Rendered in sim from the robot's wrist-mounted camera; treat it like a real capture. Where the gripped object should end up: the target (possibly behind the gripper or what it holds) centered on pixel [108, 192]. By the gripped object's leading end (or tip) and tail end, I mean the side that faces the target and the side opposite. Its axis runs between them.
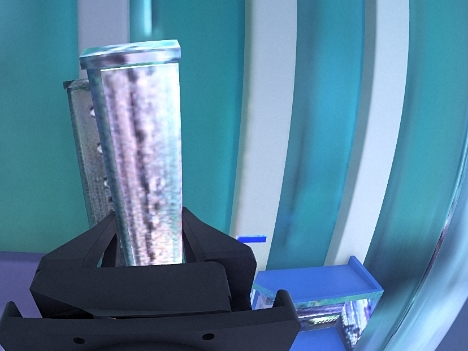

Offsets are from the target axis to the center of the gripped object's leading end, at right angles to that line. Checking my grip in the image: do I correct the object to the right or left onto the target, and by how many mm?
Left, 28 mm

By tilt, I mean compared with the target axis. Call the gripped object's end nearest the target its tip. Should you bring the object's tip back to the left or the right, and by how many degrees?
The right, 4°

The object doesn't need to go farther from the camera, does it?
Yes, it does.

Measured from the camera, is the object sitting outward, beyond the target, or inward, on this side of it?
Inward

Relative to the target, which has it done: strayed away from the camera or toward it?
toward

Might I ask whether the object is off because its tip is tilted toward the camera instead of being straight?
Yes

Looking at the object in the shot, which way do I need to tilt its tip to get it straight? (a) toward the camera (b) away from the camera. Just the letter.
b
